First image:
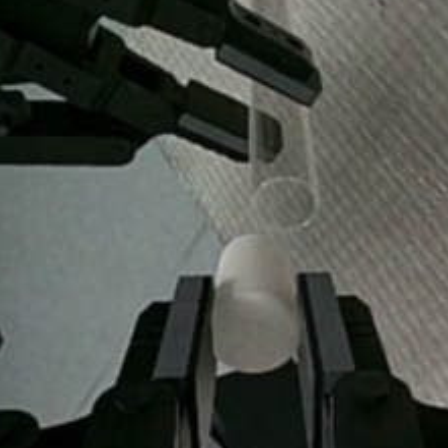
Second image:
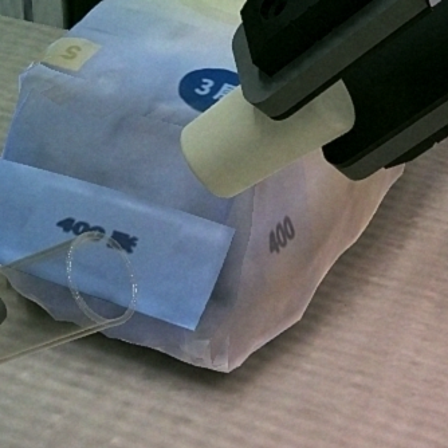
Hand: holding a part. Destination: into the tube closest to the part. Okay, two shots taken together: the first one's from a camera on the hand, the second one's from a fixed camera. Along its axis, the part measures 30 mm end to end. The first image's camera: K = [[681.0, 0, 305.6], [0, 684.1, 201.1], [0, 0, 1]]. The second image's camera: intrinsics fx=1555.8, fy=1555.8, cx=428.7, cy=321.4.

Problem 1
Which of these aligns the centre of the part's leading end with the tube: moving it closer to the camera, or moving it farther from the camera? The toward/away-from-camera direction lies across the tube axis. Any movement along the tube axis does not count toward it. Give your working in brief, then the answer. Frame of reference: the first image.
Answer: The first image: leading end at (254, 262), tube at (285, 206)
The second image: leading end at (206, 163), tube at (104, 277)
Let g be the gap along the axis, d the offset away from the first image's camera, and s the offset to the right in the first image
s ≈ -8.7 mm
In the first image it looks 12.9 mm out along the axis: 0.63 g + 0.78 d + 0.03 s = 12.9
In the second image it looks 26.1 mm out along the axis: 0.76 g - 0.4 d + 0.51 s = 26.1
Solving: g = 34.4 mm, d = -10.9 mm
So: Farther
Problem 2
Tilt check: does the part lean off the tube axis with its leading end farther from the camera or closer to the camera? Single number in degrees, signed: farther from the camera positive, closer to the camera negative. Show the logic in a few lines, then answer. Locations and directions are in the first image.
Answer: If it were straight, the part would be seen about 43° from end-on
It's seen about 29° from end-on
Its back end leans 43 - 29 = 14° closer to the camera, so its leading end points farther from the camera
So: 14
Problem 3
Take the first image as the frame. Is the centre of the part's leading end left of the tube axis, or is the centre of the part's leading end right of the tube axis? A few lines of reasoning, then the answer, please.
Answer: Leading end at (254, 262), tube at (285, 206)
Gap along the axis ≈ 34.4 mm
Pushed straight in, it lands at (253, 176)
Its miss has a component of 30.5 px left
Scale that way ≈ 3.51 px/mm
Offset = 30.5 / 3.51 = 8.7 mm
So: Left
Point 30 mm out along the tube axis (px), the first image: (290, 279)
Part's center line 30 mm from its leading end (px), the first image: (254, 336)
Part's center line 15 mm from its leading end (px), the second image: (265, 124)
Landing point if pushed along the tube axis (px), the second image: (79, 214)
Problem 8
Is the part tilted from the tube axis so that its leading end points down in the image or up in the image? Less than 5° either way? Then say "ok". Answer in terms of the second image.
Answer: Down
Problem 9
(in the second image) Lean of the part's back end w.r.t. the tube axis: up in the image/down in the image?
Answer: Up
